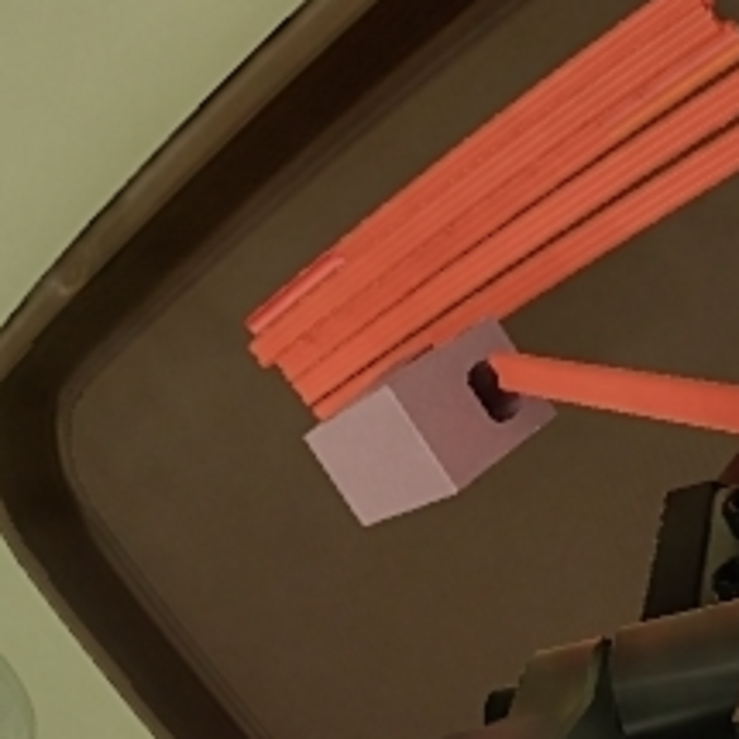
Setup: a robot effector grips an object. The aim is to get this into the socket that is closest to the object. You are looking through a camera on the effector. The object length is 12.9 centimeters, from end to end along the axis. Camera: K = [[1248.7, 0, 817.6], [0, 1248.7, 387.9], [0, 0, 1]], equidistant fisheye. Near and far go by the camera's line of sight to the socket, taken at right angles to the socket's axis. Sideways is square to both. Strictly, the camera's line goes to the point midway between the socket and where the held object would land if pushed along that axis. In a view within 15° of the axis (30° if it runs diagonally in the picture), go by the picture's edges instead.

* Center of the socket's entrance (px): [494, 390]
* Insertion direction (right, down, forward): [-0.65, 0.21, 0.73]
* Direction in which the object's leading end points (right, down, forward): [-0.74, -0.10, 0.66]
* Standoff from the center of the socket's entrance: 5.5 mm
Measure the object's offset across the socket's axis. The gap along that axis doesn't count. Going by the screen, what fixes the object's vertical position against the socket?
Bring it lower
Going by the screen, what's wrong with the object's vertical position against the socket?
It's high
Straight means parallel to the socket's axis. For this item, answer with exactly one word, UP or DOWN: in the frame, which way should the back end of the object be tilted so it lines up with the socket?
UP
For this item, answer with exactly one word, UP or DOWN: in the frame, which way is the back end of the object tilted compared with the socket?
DOWN
